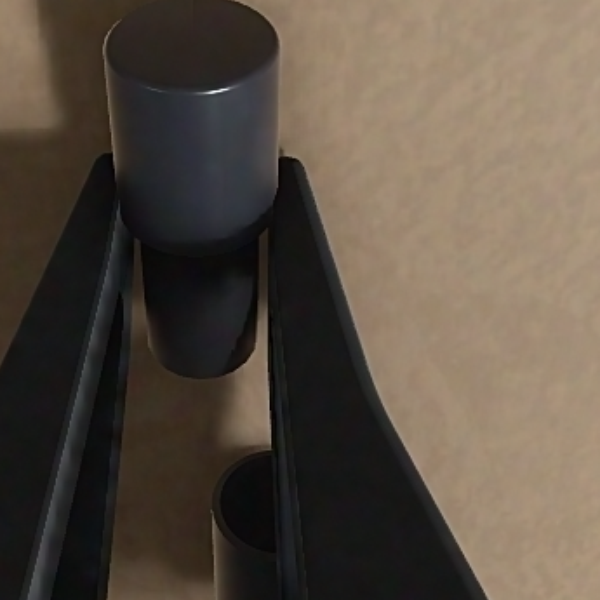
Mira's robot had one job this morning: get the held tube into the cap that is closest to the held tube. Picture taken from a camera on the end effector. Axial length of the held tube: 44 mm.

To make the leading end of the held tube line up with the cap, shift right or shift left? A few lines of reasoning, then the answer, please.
Leading end at (202, 333), cap at (279, 501)
Gap along the axis ≈ 25.1 mm
Pushed straight in, it lands at (208, 479)
Its miss has a component of 69.9 px left
Scale that way ≈ 7.57 px/mm
Offset = 69.9 / 7.57 = 9.2 mm
=> right
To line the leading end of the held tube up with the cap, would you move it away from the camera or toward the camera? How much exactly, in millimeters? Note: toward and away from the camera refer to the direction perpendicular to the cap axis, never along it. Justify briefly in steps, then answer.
Leading end at (202, 333), cap at (279, 501)
Gap along the axis ≈ 25.1 mm
Pushed straight in, it lands at (208, 479)
Its miss has a component of 22.6 px away from the camera
Scale that way ≈ 6.21 px/mm
Offset = 22.6 / 6.21 = 3.6 mm
=> toward, 3.6 mm
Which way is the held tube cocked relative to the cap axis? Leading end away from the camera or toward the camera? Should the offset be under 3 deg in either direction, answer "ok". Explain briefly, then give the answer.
Leading end at (202, 333)
30 mm back along its center line: (195, 144)
If it were straight, that would be at (193, 122)
The difference has a component of 20.0 px toward the camera
At about 4.7 px/mm, that's 20.0 / 4.7 = 4.3 mm
Its tail end leans asin(4.3 / 30) = 8° that way, so its leading end points away from the camera
=> away
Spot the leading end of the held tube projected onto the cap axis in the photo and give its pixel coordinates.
(279, 354)
